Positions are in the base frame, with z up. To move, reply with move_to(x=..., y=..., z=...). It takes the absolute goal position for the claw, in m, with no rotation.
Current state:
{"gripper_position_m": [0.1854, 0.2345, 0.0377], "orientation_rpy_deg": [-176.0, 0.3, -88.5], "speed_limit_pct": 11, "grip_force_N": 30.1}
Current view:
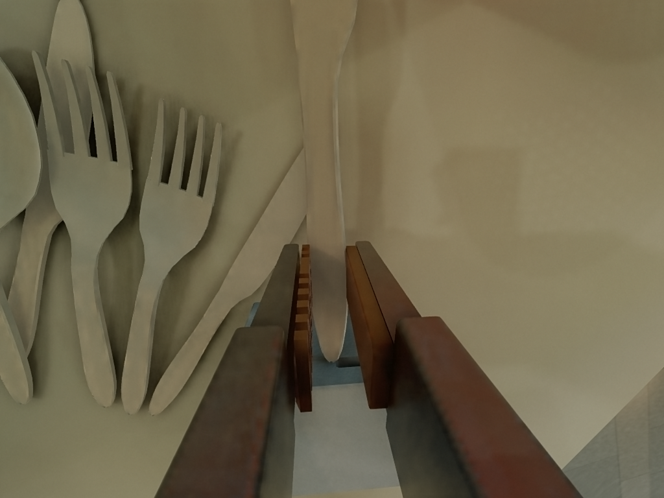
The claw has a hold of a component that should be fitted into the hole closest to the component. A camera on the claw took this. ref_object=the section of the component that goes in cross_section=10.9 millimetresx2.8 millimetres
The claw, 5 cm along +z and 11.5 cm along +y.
move_to(x=0.1854, y=0.3495, z=0.0877)
